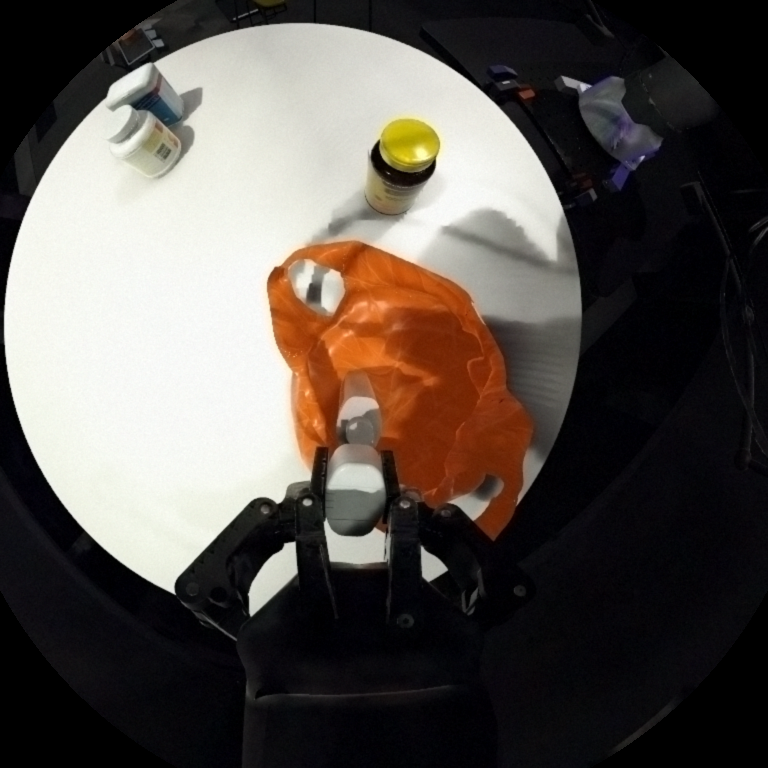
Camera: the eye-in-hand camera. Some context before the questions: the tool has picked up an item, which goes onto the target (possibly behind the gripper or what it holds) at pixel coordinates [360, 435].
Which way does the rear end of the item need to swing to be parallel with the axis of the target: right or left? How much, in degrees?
0°
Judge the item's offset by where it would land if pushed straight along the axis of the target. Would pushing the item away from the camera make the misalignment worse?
Yes
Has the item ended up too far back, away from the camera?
Yes
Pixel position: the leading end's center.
[353, 480]
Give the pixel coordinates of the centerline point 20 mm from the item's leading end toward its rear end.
[354, 503]
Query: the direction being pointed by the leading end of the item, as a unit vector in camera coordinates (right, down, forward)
[-0.12, -0.26, 0.96]
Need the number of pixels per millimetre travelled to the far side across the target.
1.4
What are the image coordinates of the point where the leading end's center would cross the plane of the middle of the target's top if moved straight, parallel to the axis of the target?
[351, 449]
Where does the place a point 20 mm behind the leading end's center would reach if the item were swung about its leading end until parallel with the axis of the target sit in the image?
[354, 502]
